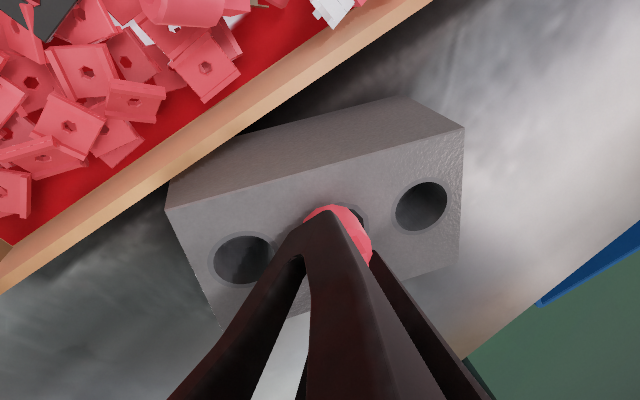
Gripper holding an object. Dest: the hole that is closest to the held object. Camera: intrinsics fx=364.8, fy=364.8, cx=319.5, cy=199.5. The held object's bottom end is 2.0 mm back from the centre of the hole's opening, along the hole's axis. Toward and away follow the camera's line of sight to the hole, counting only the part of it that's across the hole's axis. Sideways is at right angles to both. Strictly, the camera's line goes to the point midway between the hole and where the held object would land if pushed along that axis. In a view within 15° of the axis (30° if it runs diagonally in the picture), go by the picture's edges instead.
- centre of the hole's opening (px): [336, 233]
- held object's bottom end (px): [328, 229]
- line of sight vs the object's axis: 33°
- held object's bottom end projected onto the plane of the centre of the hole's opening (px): [326, 226]
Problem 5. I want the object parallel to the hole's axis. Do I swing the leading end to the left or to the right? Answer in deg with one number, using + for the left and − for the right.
1
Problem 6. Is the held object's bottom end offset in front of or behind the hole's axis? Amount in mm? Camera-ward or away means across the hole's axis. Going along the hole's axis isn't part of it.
4.0 mm in front
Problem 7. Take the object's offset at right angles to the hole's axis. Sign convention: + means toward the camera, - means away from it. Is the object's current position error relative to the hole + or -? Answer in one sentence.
The error is +.
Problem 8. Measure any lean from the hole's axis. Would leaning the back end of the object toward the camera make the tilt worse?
Yes
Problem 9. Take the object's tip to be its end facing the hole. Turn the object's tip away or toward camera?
toward
